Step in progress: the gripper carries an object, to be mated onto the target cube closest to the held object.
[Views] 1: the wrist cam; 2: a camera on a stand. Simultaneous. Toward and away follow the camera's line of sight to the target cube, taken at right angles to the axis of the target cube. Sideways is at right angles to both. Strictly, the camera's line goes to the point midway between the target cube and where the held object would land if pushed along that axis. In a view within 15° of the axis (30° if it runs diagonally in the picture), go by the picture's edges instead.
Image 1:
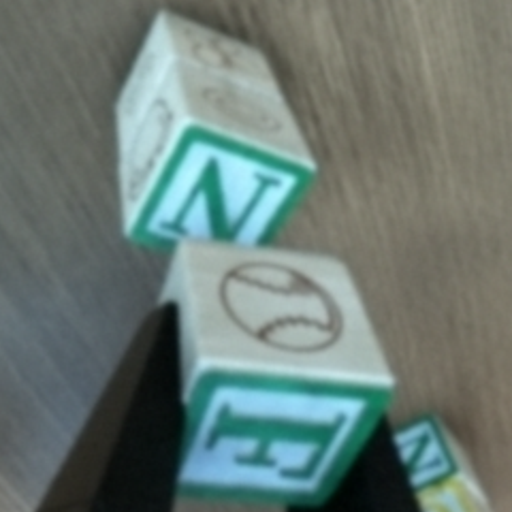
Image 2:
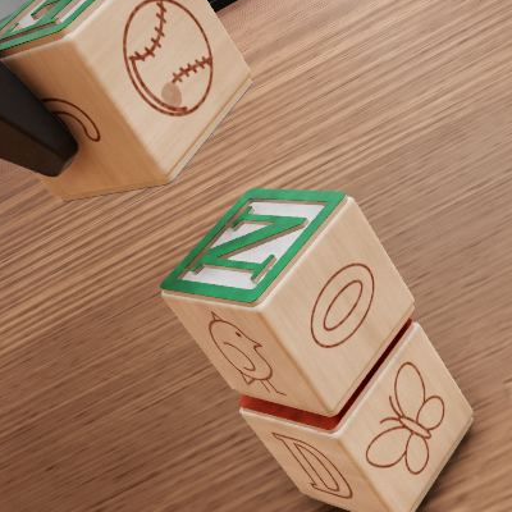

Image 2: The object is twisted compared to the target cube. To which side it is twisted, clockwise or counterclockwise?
Counterclockwise
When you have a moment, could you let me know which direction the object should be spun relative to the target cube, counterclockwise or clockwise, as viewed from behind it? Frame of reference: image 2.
Clockwise
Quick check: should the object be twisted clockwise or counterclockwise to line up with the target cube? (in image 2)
clockwise
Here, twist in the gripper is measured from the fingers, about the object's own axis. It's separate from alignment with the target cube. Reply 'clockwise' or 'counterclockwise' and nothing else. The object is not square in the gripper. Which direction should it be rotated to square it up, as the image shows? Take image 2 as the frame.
clockwise
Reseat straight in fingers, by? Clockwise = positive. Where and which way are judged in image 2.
+12°
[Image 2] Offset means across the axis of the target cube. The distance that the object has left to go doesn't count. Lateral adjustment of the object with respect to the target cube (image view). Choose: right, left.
Right
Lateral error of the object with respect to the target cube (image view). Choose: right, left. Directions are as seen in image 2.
Left
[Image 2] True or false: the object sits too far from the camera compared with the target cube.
True
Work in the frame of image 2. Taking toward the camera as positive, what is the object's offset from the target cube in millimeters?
-3 mm
